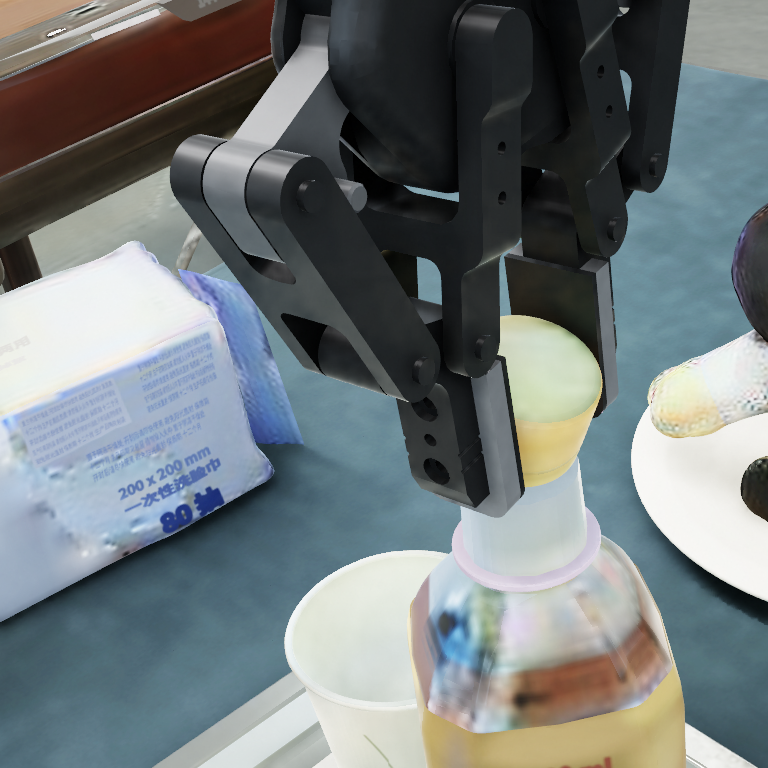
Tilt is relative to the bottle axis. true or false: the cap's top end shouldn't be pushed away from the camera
false
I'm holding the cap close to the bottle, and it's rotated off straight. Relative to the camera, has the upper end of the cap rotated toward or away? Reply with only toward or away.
toward
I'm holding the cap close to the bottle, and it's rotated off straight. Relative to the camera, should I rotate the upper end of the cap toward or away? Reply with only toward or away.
away
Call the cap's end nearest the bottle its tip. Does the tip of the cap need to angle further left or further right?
Further right
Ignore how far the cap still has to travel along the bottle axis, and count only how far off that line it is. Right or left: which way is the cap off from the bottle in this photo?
It's off to the left.
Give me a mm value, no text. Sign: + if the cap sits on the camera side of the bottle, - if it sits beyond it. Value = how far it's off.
-2
